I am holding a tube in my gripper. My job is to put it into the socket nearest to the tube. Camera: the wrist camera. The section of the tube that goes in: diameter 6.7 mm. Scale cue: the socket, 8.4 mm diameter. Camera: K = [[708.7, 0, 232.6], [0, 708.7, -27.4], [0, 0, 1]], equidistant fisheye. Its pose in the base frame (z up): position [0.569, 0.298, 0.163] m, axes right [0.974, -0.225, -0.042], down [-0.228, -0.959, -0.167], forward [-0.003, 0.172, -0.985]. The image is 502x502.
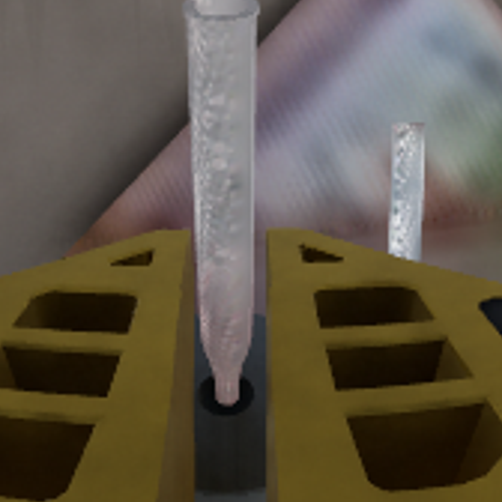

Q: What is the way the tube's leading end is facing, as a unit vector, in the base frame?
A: [-0.21, -0.84, -0.50]
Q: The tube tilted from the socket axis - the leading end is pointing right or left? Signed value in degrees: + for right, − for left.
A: 0.1
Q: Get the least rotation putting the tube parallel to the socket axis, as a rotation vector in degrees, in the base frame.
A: [0, 0, 0]
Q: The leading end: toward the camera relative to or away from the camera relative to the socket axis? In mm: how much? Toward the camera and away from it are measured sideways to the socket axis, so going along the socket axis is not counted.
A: toward, 2.2 mm
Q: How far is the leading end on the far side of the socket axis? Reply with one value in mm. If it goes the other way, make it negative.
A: -2.2
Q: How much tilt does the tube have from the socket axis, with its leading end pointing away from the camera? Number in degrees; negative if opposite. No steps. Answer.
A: -0.4
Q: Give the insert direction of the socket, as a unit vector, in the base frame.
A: [-0.21, -0.83, -0.51]
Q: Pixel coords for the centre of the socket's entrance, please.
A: (225, 393)
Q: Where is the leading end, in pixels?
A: (227, 395)
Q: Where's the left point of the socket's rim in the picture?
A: (197, 393)
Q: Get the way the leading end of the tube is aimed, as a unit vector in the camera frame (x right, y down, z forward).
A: [0.00, 0.94, 0.35]
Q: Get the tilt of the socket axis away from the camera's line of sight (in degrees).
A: 35.0°
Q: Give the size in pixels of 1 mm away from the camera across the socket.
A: 5.2
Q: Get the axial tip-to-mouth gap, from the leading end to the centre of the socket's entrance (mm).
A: 2.5 mm
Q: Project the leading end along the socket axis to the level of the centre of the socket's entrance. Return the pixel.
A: (227, 405)
